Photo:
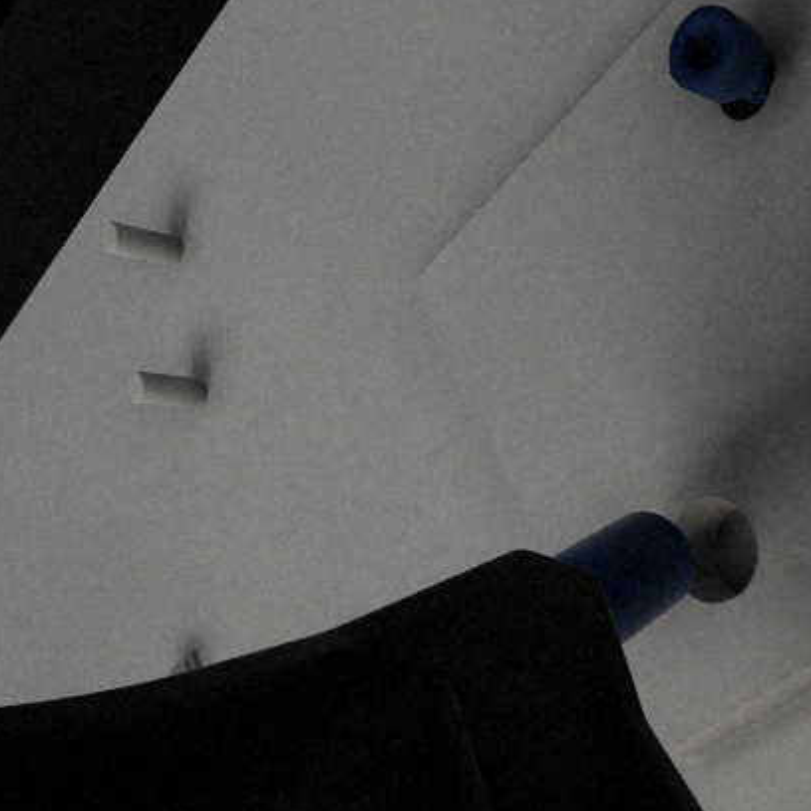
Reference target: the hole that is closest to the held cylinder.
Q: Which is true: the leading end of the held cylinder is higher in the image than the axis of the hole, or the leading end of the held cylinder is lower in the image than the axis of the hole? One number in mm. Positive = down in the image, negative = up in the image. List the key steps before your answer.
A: Leading end at (650, 559), hole at (711, 550)
Gap along the axis ≈ 14.0 mm
Pushed straight in, it lands at (700, 557)
Its miss has a component of 7.1 px down in the image
Scale that way ≈ 6.24 px/mm
Offset = 7.1 / 6.24 = 1.1 mm
So: 1.1
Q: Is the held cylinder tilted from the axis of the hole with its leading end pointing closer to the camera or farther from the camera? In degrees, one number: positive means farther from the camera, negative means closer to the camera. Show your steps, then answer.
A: Leading end at (650, 559)
10 mm back along its center line: (616, 581)
If it were straight, that would be at (610, 560)
The difference has a component of 4.1 px closer to the camera
At about 5.52 px/mm, that's 4.1 / 5.52 = 0.7 mm
Its back end leans asin(0.7 / 10) = 4° that way, so its leading end points farther from the camera
So: 4
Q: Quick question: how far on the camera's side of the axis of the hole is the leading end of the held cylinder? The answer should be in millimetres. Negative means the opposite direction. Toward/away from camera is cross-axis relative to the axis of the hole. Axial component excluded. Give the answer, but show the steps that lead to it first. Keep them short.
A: Leading end at (650, 559), hole at (711, 550)
Gap along the axis ≈ 14.0 mm
Pushed straight in, it lands at (700, 557)
Its miss has a component of 11.5 px farther from the camera
Scale that way ≈ 5.28 px/mm
Offset = 11.5 / 5.28 = 2.2 mm
So: -2.2
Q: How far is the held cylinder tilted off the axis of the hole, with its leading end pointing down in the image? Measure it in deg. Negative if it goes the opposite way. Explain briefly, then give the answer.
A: Leading end at (650, 559)
10 mm back along its center line: (616, 581)
If it were straight, that would be at (610, 560)
The difference has a component of 20.6 px down in the image
At about 6.93 px/mm, that's 20.6 / 6.93 = 3.0 mm
Its back end leans asin(3.0 / 10) = 17° that way, so its leading end points up in the image
So: -17
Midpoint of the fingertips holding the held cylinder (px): (519, 612)
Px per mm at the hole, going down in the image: 6.3
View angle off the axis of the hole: 32°
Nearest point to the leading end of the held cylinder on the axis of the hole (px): (661, 551)
